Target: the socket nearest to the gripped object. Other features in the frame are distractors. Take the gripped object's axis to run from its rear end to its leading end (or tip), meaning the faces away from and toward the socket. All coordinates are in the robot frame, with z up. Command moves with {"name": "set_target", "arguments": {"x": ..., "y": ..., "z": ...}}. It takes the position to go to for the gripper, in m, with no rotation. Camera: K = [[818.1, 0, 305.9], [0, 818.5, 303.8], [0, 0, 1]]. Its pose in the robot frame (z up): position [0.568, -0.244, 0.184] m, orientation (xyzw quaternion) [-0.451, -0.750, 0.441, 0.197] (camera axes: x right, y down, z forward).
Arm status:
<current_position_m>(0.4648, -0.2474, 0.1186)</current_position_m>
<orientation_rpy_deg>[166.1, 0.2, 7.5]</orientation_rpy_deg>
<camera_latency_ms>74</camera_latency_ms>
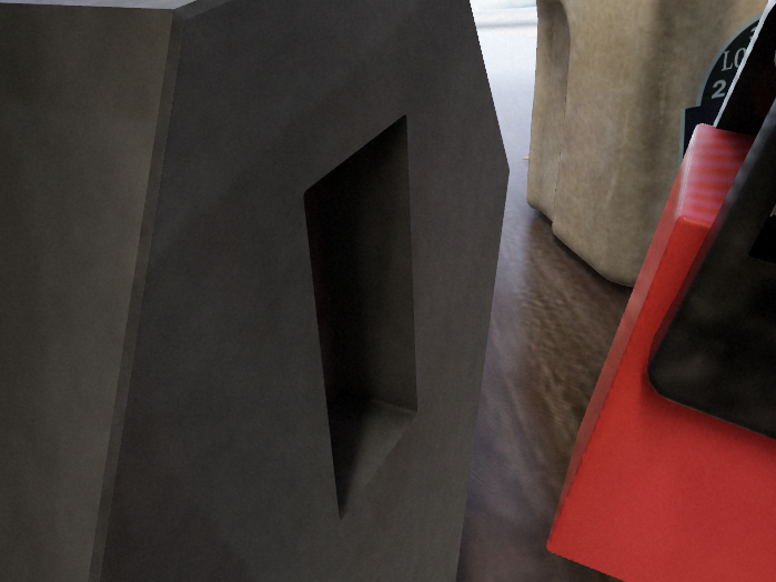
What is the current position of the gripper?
(0.4648, -0.2474, 0.1186)

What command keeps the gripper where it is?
{"name": "set_target", "arguments": {"x": 0.4648, "y": -0.2474, "z": 0.1186}}
